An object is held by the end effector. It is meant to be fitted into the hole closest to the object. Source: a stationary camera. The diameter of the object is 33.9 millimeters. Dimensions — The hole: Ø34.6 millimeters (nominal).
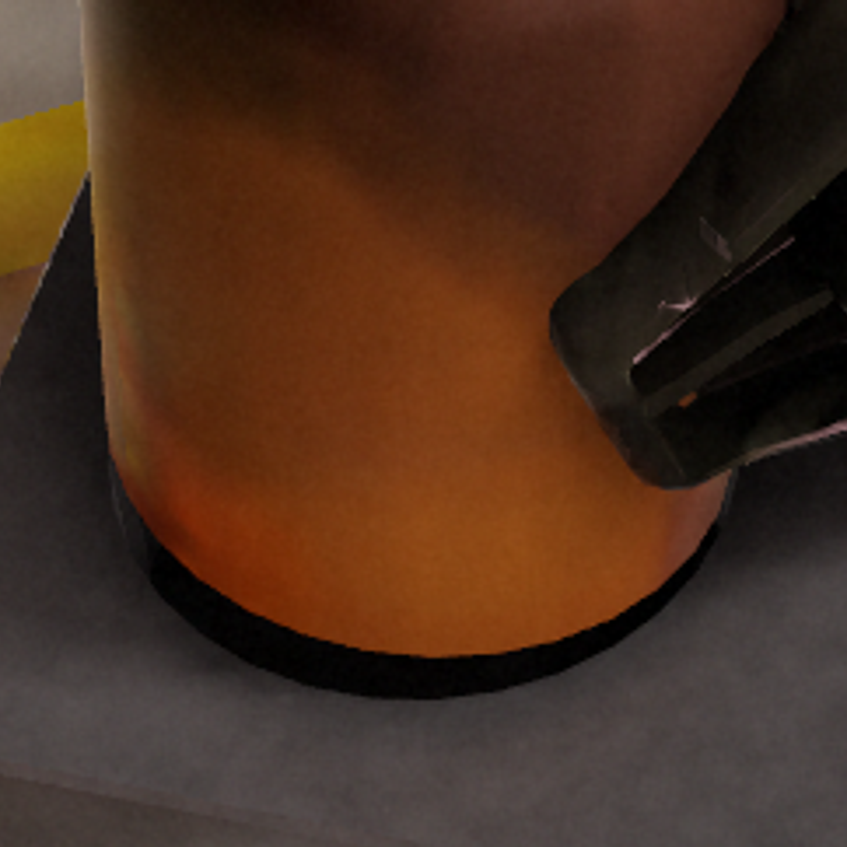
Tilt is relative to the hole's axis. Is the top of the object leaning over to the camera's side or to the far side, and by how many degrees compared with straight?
To the far side, 2 degrees.
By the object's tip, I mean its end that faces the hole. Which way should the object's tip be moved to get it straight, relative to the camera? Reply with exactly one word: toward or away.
away
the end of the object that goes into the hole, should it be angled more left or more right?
right
